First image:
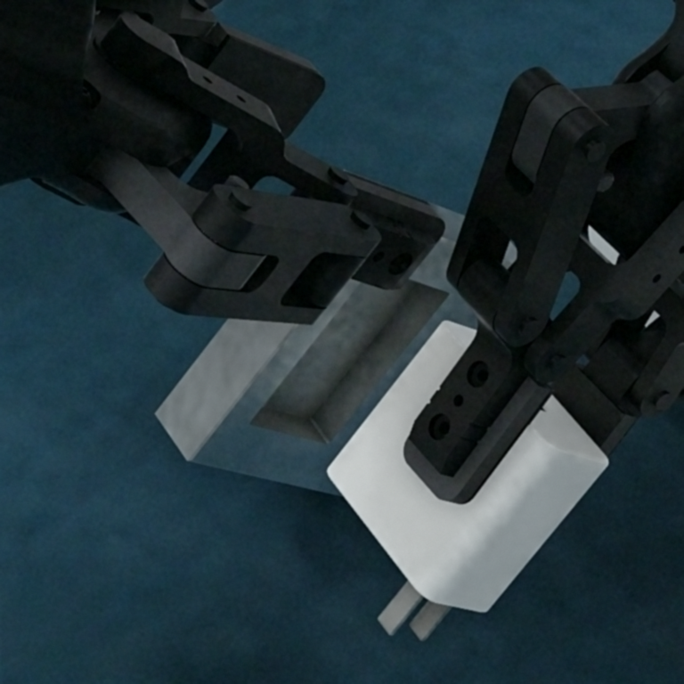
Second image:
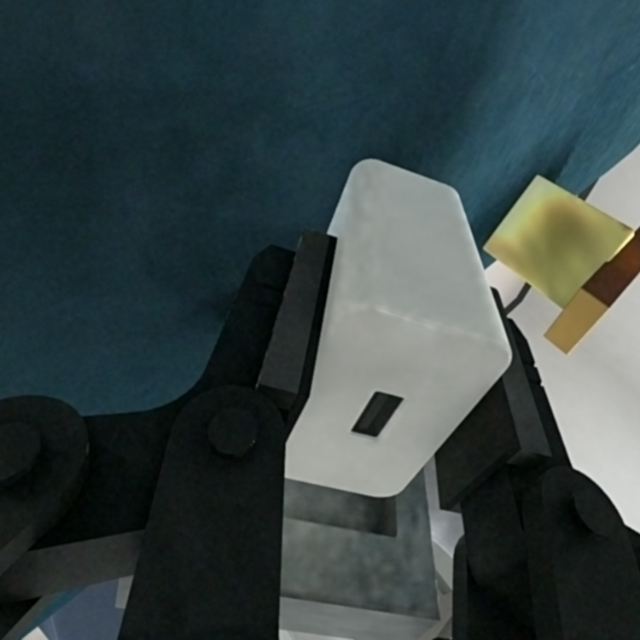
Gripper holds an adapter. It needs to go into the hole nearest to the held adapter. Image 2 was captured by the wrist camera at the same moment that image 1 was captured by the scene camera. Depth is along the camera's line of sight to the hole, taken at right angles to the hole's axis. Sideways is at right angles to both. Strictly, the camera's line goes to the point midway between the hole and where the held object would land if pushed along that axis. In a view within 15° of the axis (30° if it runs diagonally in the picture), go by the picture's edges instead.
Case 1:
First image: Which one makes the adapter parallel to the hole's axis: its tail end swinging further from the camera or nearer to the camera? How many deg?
further, 1 degree
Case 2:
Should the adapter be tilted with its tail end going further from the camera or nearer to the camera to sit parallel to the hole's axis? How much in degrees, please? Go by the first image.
further, 1 degree
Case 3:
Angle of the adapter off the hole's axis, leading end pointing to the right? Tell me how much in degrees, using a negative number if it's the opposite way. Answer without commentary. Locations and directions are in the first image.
-1
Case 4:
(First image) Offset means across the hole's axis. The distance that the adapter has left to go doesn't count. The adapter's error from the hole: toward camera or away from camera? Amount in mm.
Away from camera, 4.7 mm.
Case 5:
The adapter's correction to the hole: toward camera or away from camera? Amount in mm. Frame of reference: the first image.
Toward camera, 4.7 mm.
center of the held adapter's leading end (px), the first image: [412, 402]
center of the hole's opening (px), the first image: [350, 358]
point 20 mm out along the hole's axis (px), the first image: [389, 409]
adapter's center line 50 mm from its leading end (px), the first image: [520, 533]
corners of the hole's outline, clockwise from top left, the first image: [373, 266], [450, 293], [328, 444], [248, 424]
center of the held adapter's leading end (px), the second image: [339, 383]
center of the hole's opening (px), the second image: [340, 420]
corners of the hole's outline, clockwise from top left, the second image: [299, 336], [389, 360], [397, 538], [264, 513]
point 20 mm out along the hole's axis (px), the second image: [364, 376]
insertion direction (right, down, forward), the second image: [-0.34, 0.80, 0.50]
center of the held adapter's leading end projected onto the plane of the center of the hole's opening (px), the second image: [317, 426]
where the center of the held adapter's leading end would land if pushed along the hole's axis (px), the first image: [373, 353]
